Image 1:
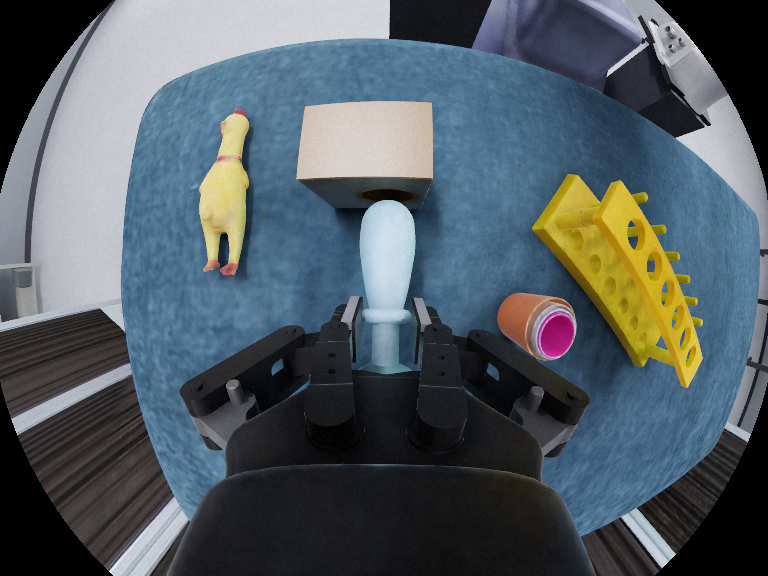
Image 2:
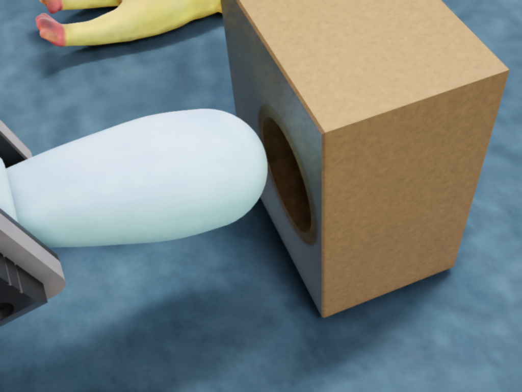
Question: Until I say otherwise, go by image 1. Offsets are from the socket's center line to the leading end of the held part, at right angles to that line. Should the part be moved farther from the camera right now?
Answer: Yes
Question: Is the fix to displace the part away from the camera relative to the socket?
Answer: Yes
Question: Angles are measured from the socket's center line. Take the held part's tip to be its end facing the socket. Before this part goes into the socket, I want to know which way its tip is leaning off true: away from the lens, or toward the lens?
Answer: Away from the lens
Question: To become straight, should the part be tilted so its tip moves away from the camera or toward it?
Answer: It should be tilted so its tip moves toward the camera.
